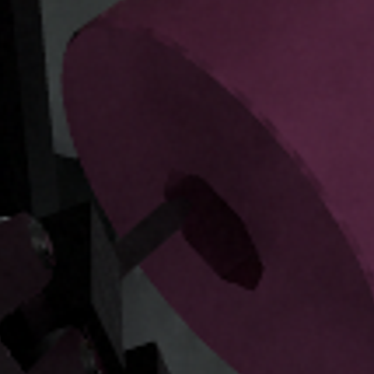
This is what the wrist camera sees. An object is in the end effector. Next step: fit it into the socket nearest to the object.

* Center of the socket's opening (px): (212, 229)
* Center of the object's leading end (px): (188, 200)
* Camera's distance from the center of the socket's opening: 17.9 cm
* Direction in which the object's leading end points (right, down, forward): [0.69, -0.54, 0.48]
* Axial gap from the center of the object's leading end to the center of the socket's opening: 0.003 m
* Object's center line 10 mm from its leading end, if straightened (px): (118, 252)
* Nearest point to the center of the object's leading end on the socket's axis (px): (190, 246)
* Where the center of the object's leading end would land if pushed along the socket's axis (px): (210, 183)

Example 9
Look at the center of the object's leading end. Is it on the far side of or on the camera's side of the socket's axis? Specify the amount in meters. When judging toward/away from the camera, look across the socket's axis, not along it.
Camera's side, 0.008 m

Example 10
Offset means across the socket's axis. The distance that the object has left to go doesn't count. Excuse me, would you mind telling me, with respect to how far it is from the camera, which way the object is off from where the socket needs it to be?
Too near the camera

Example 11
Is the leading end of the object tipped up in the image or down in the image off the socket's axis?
Up

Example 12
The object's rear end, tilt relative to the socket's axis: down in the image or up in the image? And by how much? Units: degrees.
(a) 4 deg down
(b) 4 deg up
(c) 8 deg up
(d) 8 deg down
a

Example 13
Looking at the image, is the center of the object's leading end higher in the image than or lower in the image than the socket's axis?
Higher

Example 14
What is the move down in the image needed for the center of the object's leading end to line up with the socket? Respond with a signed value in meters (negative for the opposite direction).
0.004

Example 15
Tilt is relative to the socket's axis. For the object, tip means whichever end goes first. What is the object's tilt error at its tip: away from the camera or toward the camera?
The tip is off by 9° away from the camera.

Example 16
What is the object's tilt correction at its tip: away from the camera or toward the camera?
The tip needs 9° toward the camera.
